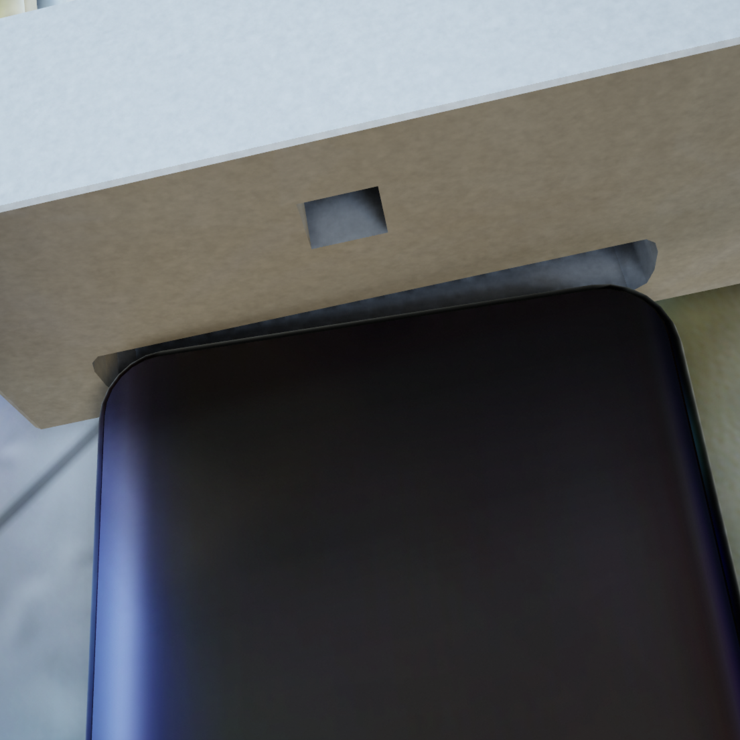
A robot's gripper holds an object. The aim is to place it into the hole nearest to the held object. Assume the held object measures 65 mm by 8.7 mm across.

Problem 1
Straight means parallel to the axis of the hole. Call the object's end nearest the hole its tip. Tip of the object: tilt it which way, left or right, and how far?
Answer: 5° to the left
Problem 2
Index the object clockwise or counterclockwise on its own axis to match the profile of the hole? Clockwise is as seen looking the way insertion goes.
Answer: clockwise
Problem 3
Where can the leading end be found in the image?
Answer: (373, 326)
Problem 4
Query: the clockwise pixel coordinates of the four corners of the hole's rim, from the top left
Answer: (85, 359), (661, 236), (650, 288), (119, 399)
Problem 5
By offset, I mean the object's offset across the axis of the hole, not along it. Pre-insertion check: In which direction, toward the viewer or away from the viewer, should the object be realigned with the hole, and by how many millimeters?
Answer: Away from the viewer, 4.5 mm
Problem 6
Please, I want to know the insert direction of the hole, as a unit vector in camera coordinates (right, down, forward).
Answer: [-0.14, -0.85, 0.51]
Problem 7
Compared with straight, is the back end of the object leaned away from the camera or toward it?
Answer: Away from the camera
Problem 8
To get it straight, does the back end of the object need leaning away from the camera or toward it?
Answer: Toward the camera
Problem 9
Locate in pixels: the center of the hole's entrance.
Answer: (372, 323)
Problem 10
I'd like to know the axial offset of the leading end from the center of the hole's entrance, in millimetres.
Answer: 3.0 mm
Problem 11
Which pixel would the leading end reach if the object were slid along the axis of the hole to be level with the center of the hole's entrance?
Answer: (369, 304)
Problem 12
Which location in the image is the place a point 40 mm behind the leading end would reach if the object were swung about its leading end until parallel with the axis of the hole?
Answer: (442, 687)
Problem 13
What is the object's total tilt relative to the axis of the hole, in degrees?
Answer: 6°
